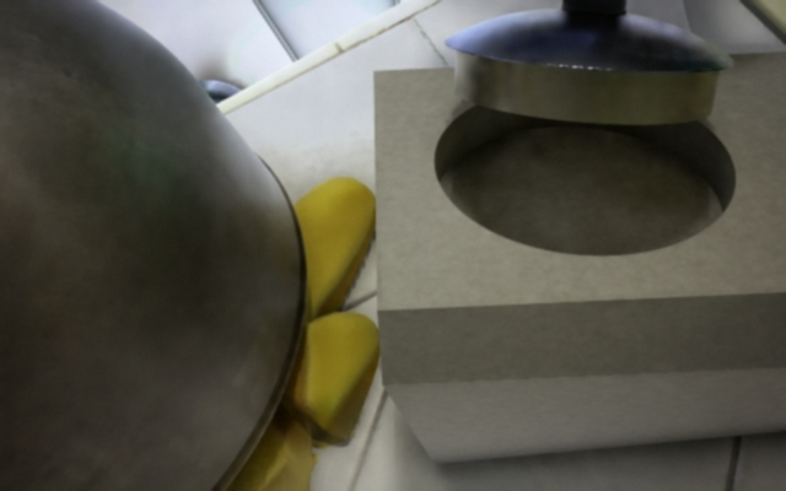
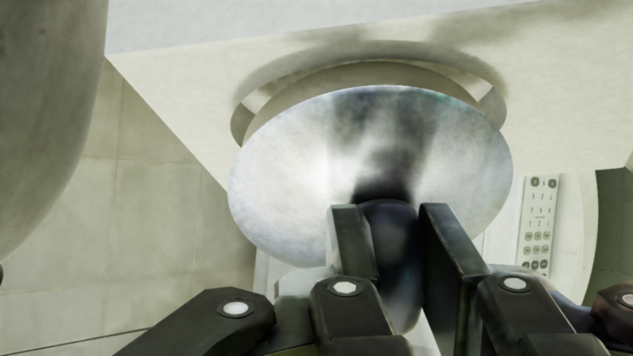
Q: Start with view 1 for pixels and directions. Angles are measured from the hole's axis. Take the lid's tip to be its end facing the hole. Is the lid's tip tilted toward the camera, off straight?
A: Yes.
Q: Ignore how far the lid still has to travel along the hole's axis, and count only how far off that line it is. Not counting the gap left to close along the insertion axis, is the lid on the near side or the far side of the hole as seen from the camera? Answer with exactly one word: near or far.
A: far
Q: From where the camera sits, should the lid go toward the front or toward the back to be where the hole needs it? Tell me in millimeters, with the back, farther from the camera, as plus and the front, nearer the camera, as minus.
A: -9 mm
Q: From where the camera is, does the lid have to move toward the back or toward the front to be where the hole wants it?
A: front
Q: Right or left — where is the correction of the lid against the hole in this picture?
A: Right
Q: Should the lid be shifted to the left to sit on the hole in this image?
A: No
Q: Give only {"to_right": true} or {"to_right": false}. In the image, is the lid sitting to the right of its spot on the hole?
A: {"to_right": false}
